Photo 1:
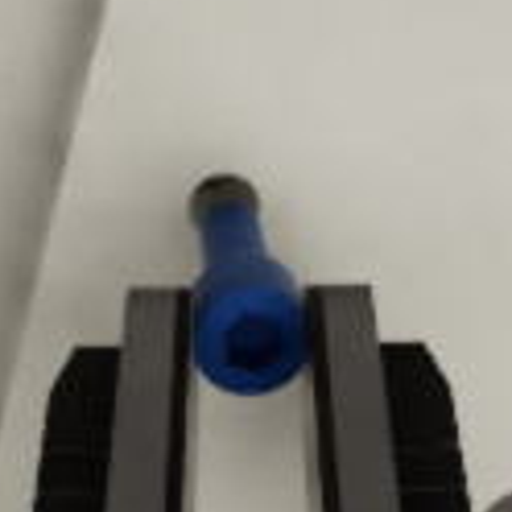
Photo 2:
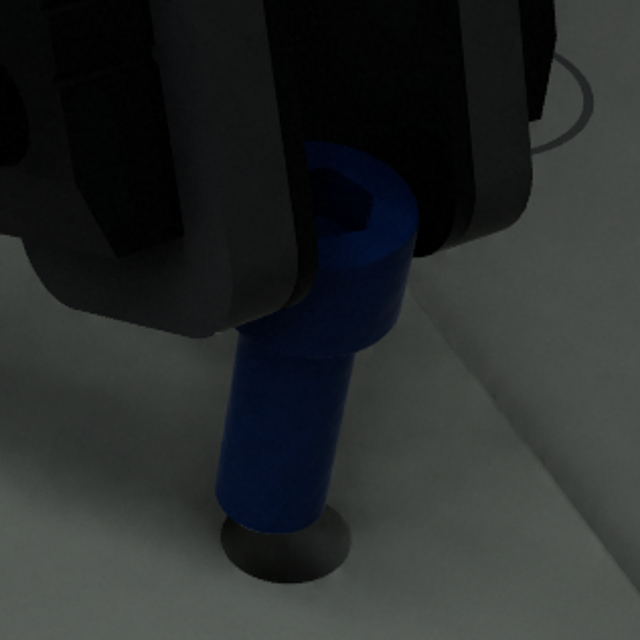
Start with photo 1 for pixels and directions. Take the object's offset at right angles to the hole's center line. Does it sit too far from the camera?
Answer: Yes.
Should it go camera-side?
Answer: Yes.
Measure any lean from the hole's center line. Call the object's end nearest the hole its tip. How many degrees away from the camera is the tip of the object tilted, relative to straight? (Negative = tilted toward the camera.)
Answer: 6°
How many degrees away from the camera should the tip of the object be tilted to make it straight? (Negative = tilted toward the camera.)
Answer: -6°
